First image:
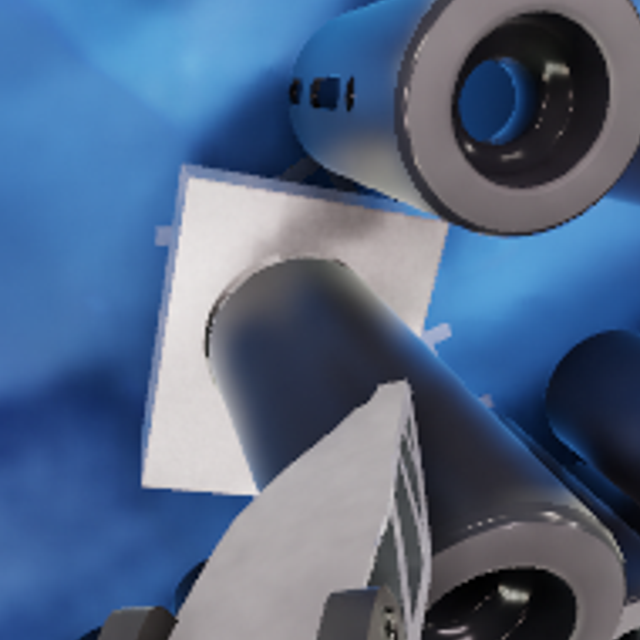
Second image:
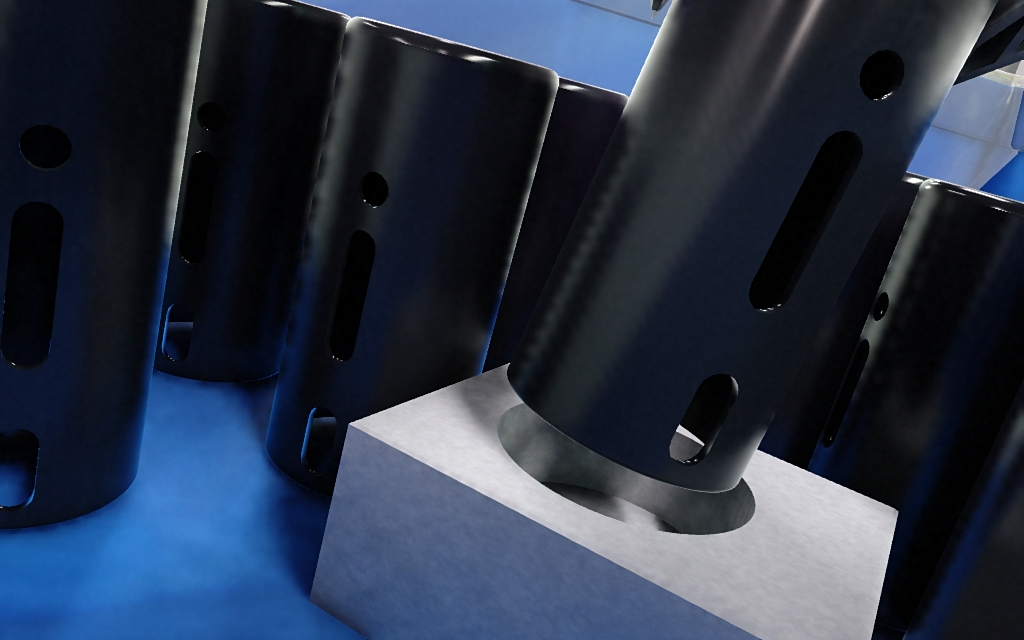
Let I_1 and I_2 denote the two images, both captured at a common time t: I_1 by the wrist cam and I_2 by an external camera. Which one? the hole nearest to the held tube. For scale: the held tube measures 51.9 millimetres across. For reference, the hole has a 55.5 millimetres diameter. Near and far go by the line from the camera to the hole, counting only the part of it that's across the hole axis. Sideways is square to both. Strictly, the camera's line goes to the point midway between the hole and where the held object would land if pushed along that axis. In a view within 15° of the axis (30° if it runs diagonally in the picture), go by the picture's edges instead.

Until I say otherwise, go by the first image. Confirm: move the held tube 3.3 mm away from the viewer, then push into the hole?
No. Tilt the held tube's rear end 9.0 degrees toward the viewer, pivoting on its leading end. Then make that move, and push it straight in.

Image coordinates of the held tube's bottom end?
[296, 340]

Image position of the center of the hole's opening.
[295, 342]

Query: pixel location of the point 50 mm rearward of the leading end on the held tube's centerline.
[355, 434]

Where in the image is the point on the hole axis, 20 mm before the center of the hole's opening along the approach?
[309, 365]

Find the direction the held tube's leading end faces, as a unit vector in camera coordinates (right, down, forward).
[-0.24, -0.43, 0.87]

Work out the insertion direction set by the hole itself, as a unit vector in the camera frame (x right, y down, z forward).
[-0.16, -0.31, 0.94]

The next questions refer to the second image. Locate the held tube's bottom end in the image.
[620, 423]

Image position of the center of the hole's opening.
[625, 458]

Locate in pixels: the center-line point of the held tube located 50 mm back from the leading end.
[730, 200]

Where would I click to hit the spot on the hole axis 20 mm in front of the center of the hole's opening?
[653, 372]

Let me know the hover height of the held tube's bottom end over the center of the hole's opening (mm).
7.6 mm

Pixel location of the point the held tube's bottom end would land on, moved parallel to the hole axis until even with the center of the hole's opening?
[610, 455]

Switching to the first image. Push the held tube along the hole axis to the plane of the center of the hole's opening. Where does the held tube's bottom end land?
[291, 332]

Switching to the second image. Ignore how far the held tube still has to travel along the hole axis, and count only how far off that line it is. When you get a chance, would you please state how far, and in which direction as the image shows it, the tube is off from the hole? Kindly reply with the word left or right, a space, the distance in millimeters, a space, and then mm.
left 3.2 mm

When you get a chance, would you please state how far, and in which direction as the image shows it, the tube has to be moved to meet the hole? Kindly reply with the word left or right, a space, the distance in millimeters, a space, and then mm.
right 3.2 mm
